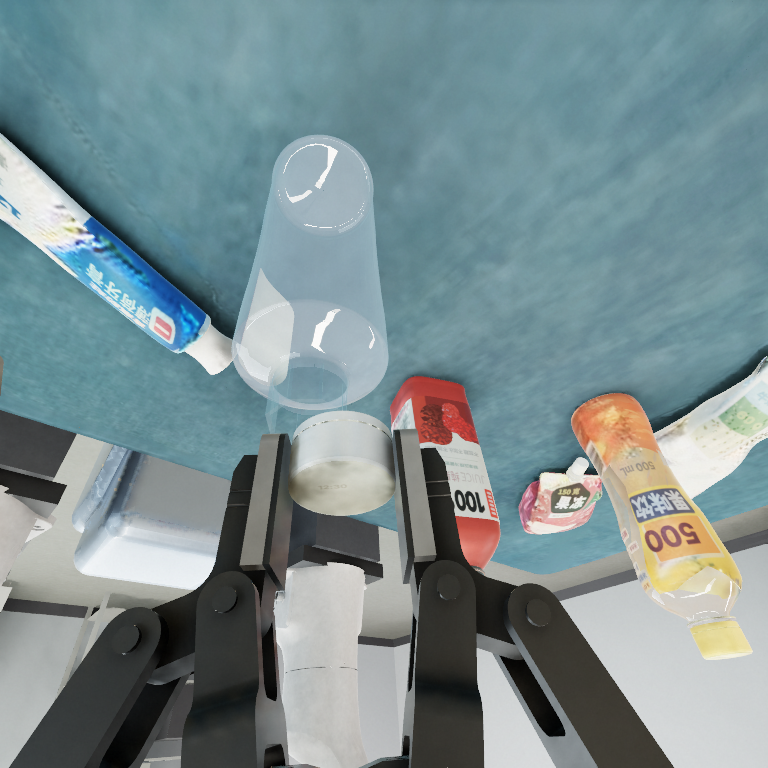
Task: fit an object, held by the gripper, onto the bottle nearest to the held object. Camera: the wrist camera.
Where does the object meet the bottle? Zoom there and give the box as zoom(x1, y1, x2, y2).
zoom(210, 340, 470, 600)
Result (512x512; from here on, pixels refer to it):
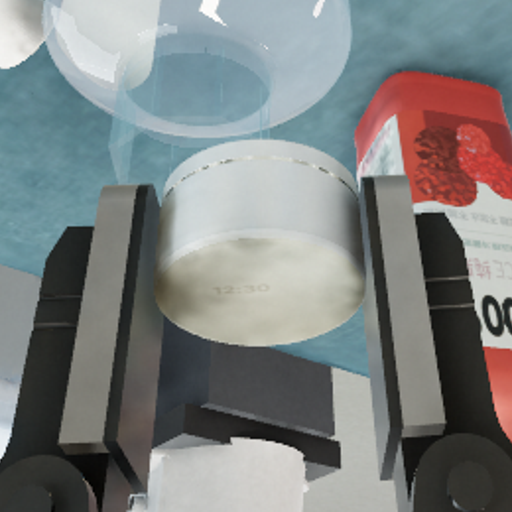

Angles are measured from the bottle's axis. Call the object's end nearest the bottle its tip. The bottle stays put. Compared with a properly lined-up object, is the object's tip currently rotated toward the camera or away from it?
The tip is rotated 3° away from the camera.

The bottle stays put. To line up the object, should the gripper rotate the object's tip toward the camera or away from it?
Rotate the tip 3° toward the camera.

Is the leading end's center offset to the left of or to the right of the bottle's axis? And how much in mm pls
Right, 11.3 mm

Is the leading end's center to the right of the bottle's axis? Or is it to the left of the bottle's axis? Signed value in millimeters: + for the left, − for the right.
-11.3

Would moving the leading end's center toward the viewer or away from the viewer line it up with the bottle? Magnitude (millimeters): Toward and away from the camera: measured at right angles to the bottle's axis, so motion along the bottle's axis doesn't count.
Toward, 3.6 mm
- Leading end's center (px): [261, 201]
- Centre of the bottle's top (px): [192, 164]
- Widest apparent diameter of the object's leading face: 197 px
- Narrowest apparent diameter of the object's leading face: 117 px
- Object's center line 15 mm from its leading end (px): [260, 283]
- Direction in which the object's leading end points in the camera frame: [-0.06, -0.72, 0.69]
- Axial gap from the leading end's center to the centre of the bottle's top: 4.2 mm
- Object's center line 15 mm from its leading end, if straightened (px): [261, 285]
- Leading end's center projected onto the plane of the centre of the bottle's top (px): [262, 179]
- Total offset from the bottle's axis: 11.8 mm
